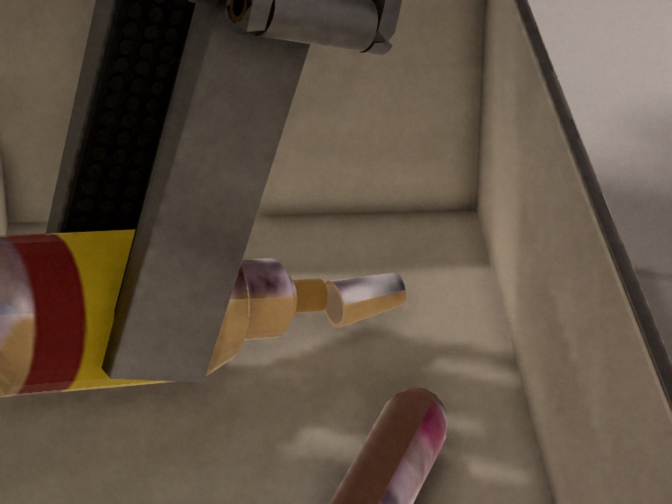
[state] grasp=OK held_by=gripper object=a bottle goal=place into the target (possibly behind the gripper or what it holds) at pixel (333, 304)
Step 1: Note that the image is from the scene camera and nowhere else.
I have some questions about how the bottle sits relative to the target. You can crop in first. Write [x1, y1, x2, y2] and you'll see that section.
[200, 210, 370, 380]
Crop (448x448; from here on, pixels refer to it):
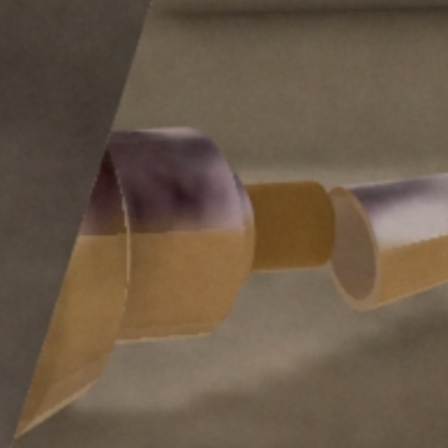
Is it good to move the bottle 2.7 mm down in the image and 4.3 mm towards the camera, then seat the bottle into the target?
No. Swing the bottle's rear end 8° down in the image and 6° away from the camera, pivoting on its leading end. Then make that move, and slide it straight in.
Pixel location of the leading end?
[313, 224]
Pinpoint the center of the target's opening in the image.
[350, 249]
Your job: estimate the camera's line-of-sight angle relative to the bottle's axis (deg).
60
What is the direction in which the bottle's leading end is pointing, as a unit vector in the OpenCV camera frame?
[0.86, -0.05, 0.51]
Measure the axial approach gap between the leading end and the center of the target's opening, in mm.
0.8
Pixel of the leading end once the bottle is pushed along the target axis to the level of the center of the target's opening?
[322, 222]
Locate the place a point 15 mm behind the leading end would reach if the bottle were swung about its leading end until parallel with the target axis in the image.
[154, 261]
